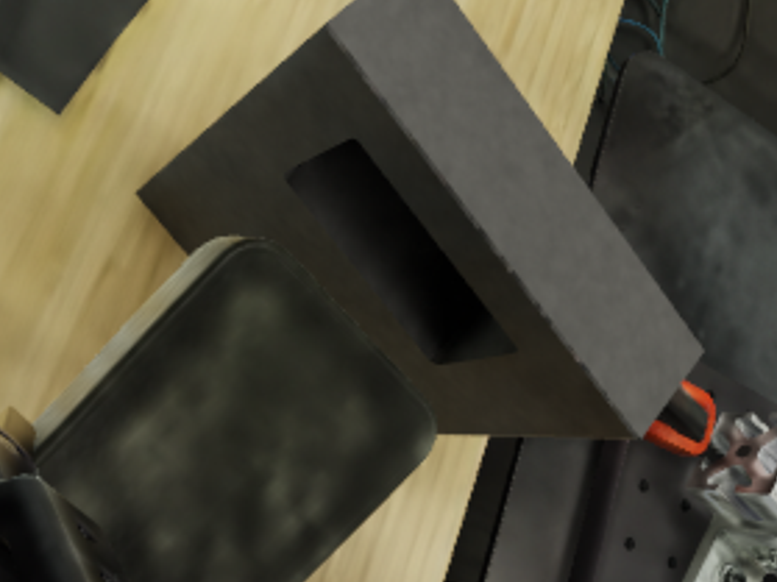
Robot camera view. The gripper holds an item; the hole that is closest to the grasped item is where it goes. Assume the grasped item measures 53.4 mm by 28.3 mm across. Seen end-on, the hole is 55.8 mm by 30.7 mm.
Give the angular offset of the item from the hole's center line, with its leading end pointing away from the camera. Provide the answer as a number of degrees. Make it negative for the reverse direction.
-15
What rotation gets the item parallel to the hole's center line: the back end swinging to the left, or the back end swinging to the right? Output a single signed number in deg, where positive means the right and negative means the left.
0
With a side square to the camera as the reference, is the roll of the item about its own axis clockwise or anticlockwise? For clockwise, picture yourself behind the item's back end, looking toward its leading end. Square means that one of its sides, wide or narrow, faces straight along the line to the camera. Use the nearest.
clockwise
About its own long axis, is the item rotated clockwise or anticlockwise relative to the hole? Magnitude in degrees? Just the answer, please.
anticlockwise, 1 degree
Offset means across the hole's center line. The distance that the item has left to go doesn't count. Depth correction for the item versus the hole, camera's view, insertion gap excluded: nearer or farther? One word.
farther
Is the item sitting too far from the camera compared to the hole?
No
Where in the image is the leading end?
[339, 317]
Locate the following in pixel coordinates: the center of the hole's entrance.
[396, 261]
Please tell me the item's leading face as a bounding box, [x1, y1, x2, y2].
[241, 226, 449, 412]
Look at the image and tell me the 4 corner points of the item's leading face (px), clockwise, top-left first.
[241, 232], [274, 226], [449, 412], [391, 390]
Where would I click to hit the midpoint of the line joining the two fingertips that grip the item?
[93, 550]
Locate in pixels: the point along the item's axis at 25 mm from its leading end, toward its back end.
[246, 414]
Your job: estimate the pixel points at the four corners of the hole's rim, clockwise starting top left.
[281, 175], [351, 132], [523, 355], [433, 365]
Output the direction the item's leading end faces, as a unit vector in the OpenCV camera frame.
[0.70, -0.71, 0.10]
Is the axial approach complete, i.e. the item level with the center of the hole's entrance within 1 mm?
no
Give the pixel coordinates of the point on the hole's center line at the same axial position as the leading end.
[325, 335]
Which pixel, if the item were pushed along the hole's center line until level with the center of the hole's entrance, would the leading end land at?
[414, 240]
